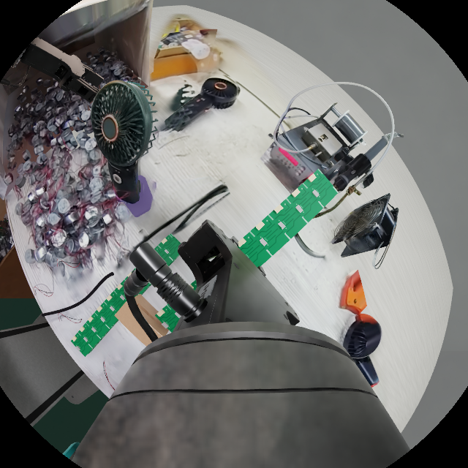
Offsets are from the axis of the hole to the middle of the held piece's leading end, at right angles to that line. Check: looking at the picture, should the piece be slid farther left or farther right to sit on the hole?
Farther left
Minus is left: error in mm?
20 mm
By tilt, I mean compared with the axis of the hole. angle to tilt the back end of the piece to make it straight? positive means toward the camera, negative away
-13°
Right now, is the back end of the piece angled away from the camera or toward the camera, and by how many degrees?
Toward the camera, 13 degrees
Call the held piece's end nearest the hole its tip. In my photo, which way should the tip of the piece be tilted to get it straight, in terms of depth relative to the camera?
Toward the camera
